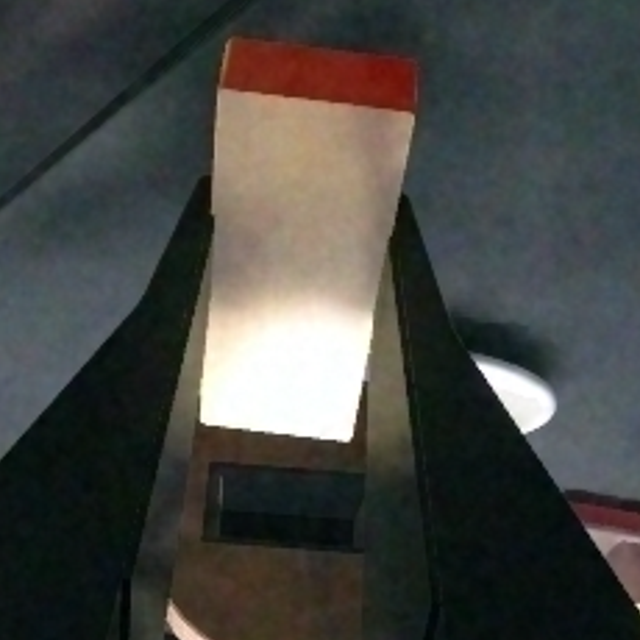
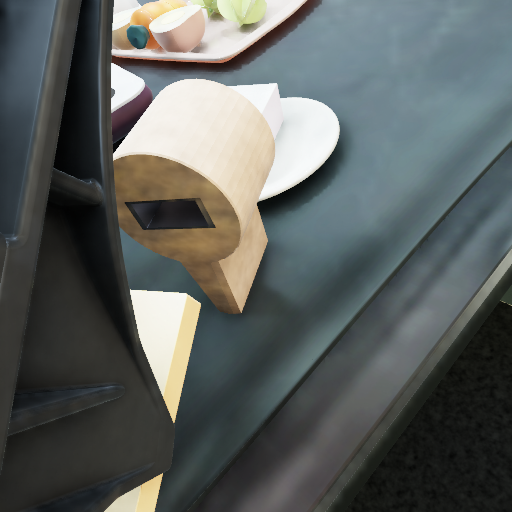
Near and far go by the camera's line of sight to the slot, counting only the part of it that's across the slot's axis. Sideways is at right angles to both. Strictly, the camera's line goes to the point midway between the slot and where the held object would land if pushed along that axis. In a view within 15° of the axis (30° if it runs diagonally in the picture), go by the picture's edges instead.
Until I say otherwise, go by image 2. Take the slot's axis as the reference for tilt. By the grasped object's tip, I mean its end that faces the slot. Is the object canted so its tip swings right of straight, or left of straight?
Left

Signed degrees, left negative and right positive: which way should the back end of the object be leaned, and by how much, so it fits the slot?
-12°

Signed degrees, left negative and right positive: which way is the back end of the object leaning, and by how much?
+12°

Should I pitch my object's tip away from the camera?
Yes.

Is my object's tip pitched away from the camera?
No.

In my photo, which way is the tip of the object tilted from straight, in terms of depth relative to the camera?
Toward the camera

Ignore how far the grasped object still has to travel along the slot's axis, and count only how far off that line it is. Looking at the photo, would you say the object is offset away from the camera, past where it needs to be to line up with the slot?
Yes

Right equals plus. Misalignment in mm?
10.6 mm

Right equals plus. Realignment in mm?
-10.6 mm

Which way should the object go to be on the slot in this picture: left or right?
left
